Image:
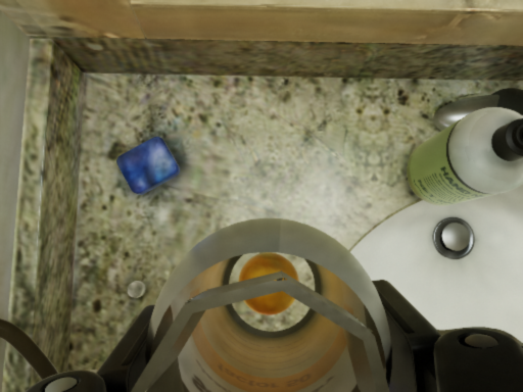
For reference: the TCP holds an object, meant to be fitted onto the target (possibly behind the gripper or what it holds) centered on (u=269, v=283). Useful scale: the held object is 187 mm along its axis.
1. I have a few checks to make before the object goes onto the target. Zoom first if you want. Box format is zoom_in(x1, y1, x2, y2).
zoom_in(180, 190, 350, 360)
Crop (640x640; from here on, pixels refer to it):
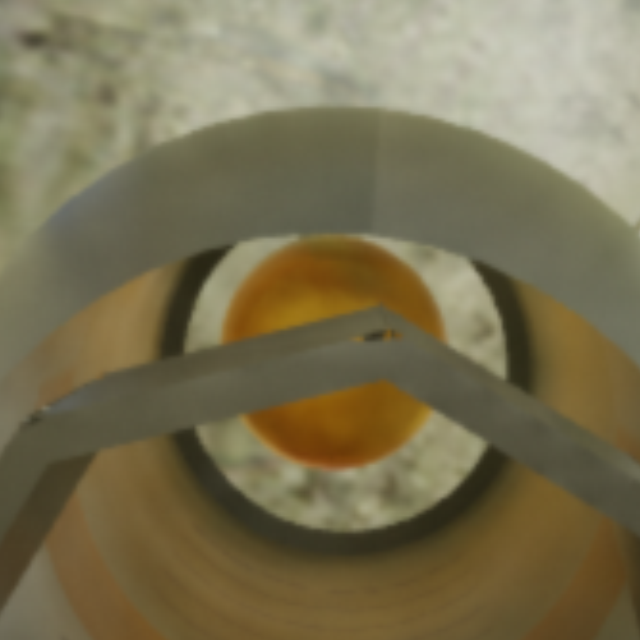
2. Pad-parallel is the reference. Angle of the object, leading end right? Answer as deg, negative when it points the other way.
0
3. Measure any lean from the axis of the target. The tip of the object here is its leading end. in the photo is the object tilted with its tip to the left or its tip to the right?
right
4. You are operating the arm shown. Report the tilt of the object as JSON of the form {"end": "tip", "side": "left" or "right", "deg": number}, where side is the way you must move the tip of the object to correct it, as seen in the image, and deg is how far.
{"end": "tip", "side": "left", "deg": 3}
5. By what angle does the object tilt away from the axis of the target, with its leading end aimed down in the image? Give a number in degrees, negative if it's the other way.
0
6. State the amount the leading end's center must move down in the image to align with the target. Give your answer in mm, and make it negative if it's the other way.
-0.6
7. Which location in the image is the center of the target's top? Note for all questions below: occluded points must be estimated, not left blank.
(338, 351)
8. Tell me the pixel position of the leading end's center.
(344, 364)
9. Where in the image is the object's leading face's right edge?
(530, 365)
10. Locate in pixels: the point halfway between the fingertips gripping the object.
(346, 525)
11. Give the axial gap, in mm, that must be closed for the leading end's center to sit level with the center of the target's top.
Can't tell exactly from nearly end-on: about 15 to 42 mm. A look from the side would settle it.
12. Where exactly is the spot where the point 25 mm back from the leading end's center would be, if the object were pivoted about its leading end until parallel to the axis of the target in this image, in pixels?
(355, 379)
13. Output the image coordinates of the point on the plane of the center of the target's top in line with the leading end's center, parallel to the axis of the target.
(338, 355)
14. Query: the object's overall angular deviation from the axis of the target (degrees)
3
